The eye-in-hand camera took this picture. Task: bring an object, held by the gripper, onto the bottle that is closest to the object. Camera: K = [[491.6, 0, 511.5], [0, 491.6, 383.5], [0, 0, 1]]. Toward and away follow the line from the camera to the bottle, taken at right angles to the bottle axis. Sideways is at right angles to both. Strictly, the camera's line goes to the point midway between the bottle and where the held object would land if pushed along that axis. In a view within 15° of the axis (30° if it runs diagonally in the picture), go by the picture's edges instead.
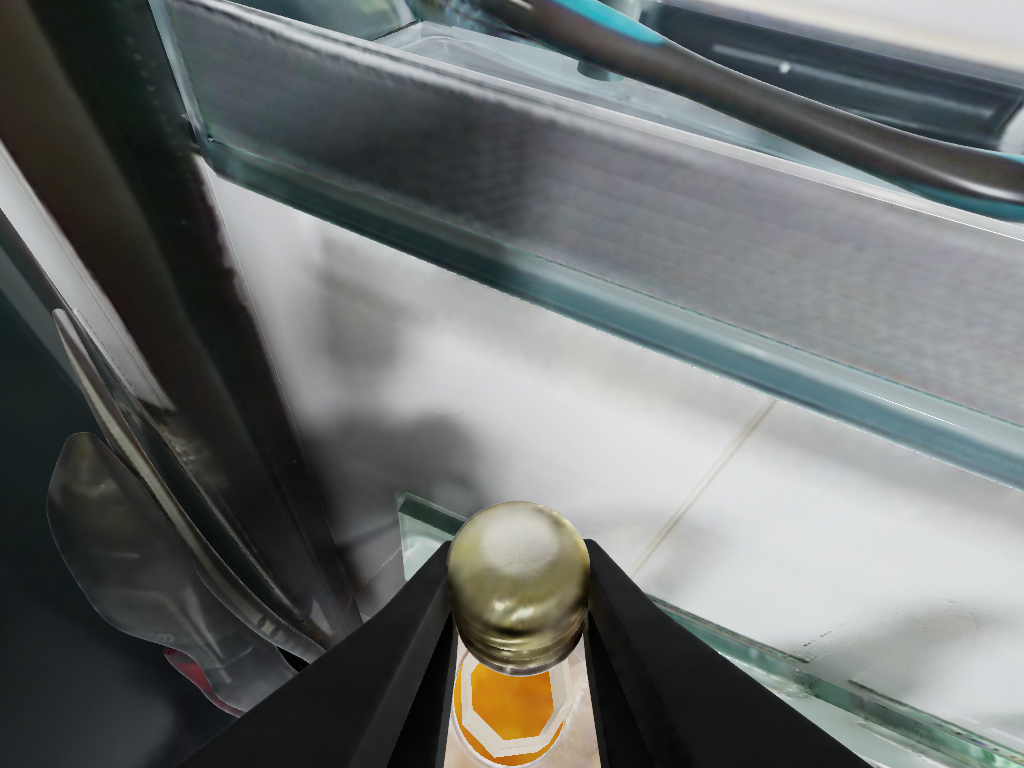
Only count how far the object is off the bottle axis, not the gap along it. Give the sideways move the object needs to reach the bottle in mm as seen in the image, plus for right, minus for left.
+6 mm
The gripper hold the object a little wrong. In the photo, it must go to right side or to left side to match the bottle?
Right side
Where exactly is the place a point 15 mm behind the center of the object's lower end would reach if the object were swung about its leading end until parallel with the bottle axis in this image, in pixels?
(530, 576)
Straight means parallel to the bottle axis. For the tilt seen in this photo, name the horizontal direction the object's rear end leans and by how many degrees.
Left, 9°
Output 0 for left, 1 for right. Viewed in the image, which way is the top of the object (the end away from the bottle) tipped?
0
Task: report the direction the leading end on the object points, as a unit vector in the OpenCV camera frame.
[0.01, 0.73, 0.69]
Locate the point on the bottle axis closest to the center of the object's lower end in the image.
(521, 674)
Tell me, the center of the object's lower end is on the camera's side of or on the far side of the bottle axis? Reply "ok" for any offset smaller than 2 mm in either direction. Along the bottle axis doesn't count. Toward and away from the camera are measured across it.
far side
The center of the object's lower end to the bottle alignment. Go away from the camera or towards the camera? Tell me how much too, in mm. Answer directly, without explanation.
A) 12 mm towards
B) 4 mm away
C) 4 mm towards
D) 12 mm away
A
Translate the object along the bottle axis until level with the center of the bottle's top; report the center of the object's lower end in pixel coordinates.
(518, 608)
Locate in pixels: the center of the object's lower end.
(520, 602)
